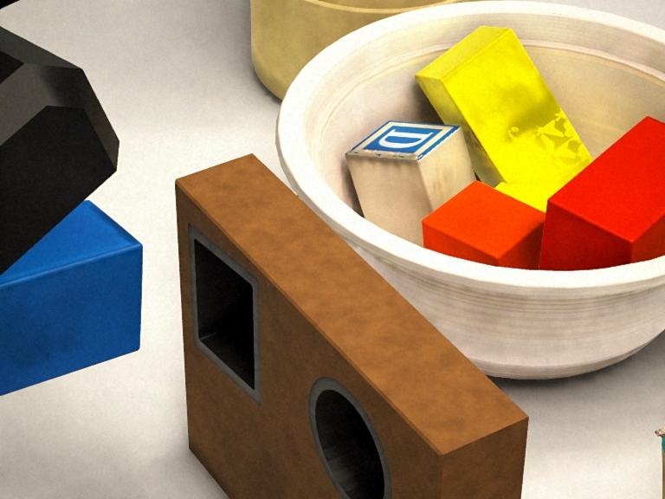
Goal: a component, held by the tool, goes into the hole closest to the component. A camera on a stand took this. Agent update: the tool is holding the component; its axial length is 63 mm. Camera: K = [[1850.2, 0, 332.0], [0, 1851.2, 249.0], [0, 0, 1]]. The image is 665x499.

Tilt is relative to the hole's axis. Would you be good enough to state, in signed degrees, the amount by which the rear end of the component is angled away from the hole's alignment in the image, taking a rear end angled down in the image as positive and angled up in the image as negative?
-2.4°

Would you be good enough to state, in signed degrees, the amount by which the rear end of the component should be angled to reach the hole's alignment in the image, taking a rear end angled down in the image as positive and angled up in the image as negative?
+2.4°

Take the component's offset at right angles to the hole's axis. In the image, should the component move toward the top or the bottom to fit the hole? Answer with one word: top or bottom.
bottom

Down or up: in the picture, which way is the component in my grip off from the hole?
up

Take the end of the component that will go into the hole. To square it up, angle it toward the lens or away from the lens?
Toward the lens

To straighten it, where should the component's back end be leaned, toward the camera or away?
It should be leaned away from the camera.

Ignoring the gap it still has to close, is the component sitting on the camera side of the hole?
Yes

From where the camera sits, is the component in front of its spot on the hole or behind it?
in front
